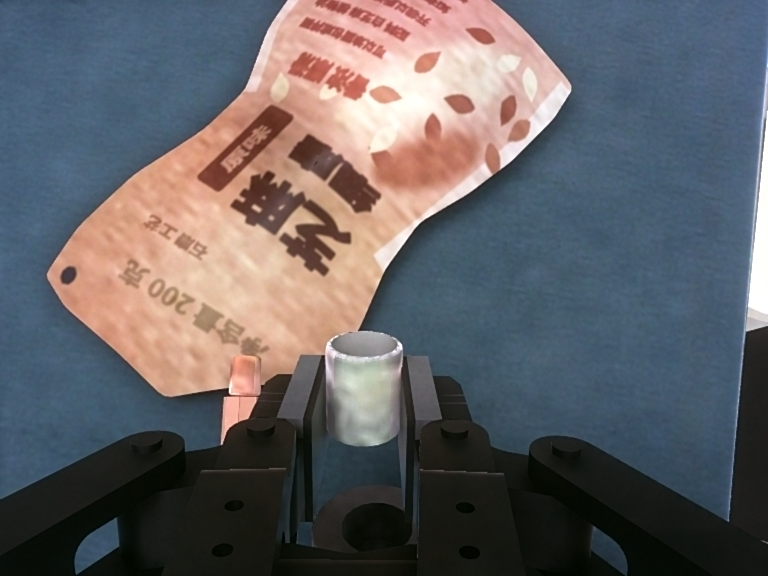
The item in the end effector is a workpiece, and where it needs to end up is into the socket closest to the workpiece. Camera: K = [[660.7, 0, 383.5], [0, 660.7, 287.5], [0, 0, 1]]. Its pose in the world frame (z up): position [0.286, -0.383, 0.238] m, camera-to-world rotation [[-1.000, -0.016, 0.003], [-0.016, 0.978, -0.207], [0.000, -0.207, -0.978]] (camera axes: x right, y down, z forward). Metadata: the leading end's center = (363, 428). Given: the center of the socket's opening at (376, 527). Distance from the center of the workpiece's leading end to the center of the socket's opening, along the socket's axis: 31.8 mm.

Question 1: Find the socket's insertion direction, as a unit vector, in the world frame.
[0.00, 0.82, -0.57]
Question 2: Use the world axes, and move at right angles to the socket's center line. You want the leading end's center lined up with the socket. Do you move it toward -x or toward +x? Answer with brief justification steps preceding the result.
Move to the right ≈ 3.5 mm, along [-1.00, -0.01, -0.02]
Move away from the viewer ≈ 2.3 mm, along [0.02, -0.57, -0.82]
x: 3.5 × -1.0 + 2.3 × 0.02 = -3.5 mm
So: -x
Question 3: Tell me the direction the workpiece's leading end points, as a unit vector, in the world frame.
[0.01, 0.87, -0.49]
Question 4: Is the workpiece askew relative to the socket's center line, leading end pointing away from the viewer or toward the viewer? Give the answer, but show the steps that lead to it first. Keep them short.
Leading end at (363, 428)
20 mm back along its center line: (364, 350)
If it were straight, that would be at (363, 353)
The difference has a component of 4.1 px away from the viewer
At about 2.13 px/mm, that's 4.1 / 2.13 = 1.9 mm
Its rear end leans asin(1.9 / 20) = 5° that way, so its leading end points toward the viewer
So: Toward
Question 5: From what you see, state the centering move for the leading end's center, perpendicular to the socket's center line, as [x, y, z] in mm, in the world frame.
[-3.4, -1.3, -1.9]
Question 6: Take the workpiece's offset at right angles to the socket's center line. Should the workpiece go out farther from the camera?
Yes
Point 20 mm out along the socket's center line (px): (377, 463)
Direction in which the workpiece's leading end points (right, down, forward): [-0.02, 0.95, 0.30]
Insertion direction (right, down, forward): [-0.01, 0.92, 0.39]
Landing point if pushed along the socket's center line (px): (363, 533)
